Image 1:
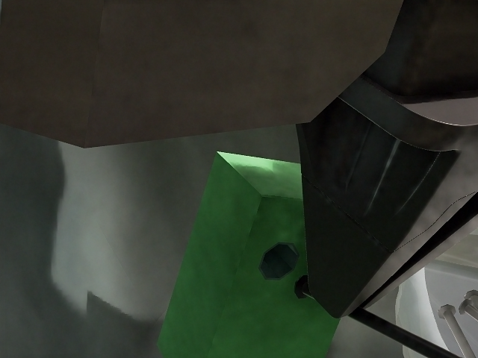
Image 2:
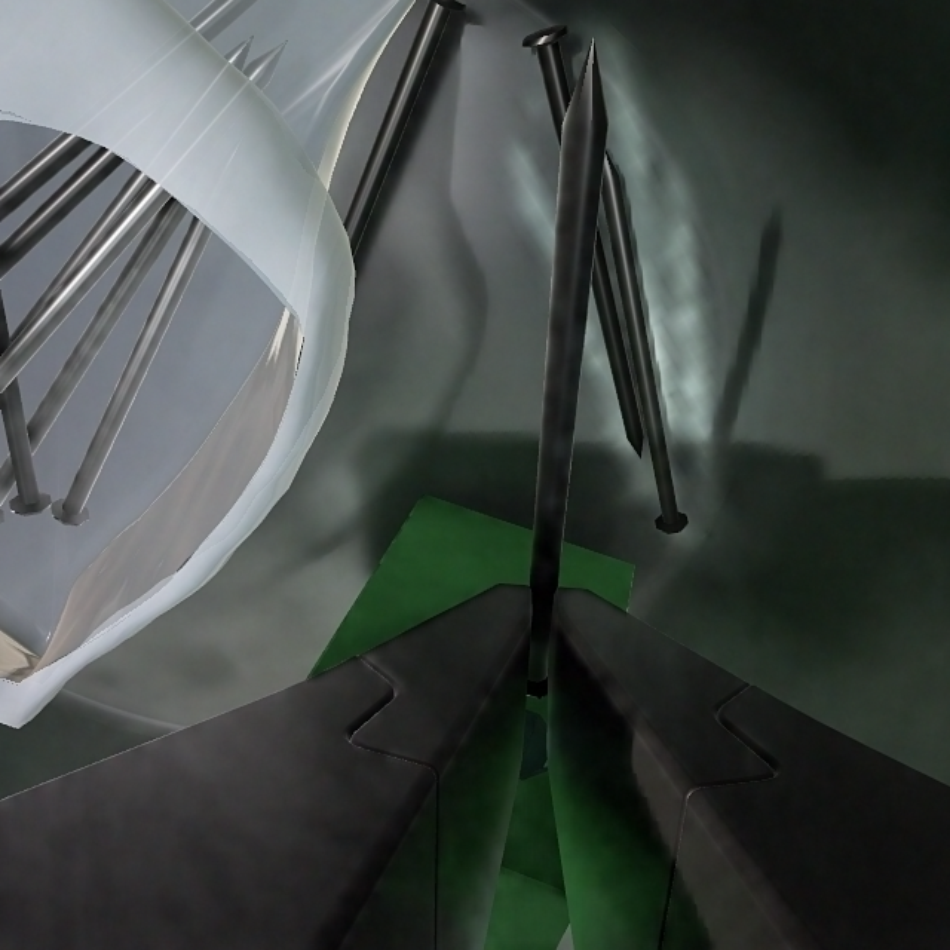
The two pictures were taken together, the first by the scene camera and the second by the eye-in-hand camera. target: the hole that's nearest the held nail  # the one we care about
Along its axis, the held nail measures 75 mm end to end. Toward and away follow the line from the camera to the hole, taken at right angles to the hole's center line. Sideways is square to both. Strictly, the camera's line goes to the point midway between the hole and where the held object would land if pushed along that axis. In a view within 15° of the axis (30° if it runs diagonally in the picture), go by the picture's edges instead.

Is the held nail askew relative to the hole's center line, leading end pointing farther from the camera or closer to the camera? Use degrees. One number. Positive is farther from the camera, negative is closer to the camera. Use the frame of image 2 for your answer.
+13
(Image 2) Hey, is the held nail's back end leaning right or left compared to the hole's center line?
left
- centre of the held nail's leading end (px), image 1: (302, 285)
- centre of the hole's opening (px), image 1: (279, 261)
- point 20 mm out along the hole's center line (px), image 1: (316, 302)
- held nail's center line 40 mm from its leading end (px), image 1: (428, 349)
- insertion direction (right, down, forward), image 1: [-0.42, -0.41, 0.81]
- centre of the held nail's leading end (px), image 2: (535, 678)
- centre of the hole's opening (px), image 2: (514, 739)
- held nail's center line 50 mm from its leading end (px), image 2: (564, 355)
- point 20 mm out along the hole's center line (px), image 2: (552, 635)
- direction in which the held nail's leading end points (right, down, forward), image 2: [0.00, 0.73, 0.68]
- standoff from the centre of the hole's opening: 12.2 mm
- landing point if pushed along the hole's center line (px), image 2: (513, 739)
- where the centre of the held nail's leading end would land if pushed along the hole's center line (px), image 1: (279, 261)
